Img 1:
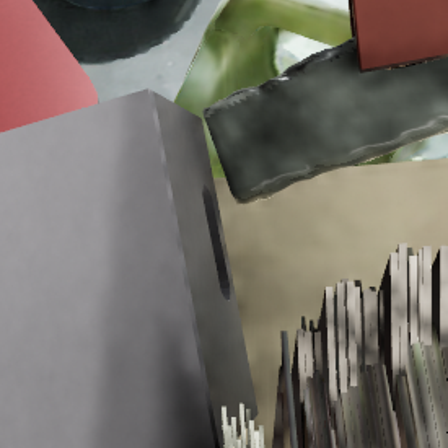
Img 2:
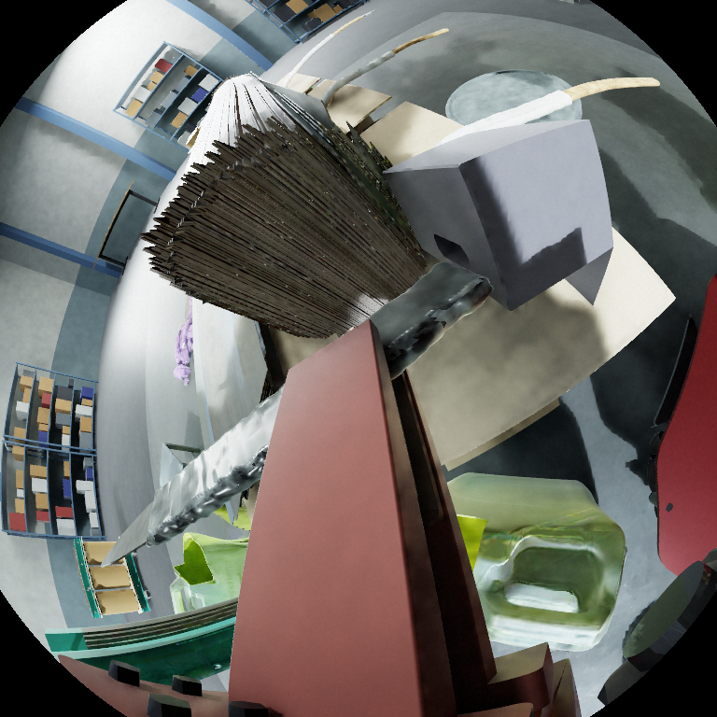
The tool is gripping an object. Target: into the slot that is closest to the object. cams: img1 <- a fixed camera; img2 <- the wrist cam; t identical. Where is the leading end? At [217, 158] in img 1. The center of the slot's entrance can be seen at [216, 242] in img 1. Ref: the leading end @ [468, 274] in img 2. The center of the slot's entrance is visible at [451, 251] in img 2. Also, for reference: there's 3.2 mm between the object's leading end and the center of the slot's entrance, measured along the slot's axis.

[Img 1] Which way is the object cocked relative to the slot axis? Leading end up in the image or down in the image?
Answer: Down
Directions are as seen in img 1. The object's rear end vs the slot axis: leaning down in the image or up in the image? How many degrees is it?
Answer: 9° up
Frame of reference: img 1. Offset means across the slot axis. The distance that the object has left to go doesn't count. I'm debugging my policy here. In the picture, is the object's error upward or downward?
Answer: Upward
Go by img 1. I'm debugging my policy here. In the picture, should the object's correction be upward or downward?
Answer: Downward
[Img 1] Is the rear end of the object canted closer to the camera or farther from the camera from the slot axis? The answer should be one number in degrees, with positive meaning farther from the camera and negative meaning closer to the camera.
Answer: +5
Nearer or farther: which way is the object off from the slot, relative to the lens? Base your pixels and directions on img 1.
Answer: Farther
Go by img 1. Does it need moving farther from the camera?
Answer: No.
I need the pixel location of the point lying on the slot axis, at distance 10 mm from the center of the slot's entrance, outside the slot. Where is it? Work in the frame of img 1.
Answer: [269, 233]
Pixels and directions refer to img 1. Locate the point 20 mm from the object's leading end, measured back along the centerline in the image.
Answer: [322, 116]
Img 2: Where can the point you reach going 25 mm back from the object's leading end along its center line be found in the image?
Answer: [394, 333]
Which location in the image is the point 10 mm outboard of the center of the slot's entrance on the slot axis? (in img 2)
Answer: [423, 266]
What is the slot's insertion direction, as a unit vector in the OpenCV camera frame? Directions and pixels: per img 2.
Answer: [0.86, -0.49, -0.17]
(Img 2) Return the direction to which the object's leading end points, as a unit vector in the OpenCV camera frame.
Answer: [0.79, -0.62, -0.06]
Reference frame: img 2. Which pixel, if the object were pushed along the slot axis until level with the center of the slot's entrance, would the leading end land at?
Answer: [478, 268]
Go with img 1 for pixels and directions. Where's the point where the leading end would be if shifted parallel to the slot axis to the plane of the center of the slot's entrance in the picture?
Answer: [201, 162]
